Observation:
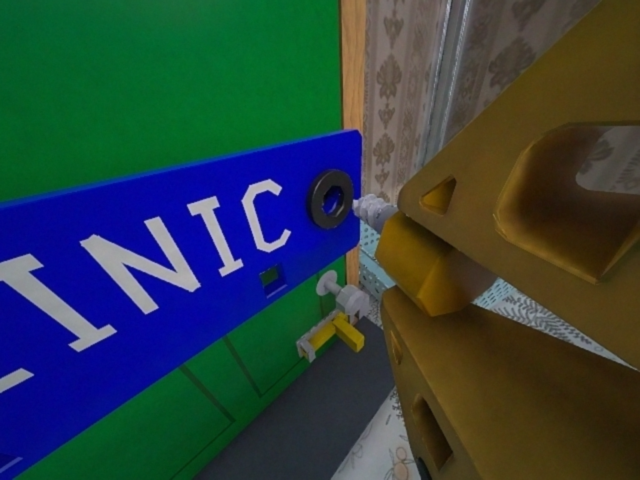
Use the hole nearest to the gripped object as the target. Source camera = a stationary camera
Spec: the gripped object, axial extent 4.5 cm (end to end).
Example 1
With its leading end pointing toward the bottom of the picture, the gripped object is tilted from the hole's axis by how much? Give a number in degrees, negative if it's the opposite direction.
-10

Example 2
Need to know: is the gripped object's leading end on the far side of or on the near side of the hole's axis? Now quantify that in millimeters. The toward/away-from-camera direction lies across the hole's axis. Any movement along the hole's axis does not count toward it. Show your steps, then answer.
Leading end at (362, 204), hole at (334, 201)
Gap along the axis ≈ 9.3 mm
Pushed straight in, it lands at (344, 198)
Its miss has a component of 8.6 px to the far side
Scale that way ≈ 1.57 px/mm
Offset = 8.6 / 1.57 = 5.5 mm
Answer: 5.5 mm to the far side

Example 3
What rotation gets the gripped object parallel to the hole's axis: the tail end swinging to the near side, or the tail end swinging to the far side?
far side

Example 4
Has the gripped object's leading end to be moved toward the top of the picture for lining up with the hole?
no
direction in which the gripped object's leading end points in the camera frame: [-0.33, -0.47, 0.81]
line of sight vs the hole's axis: 48°
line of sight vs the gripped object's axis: 37°
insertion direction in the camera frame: [-0.66, -0.36, 0.66]
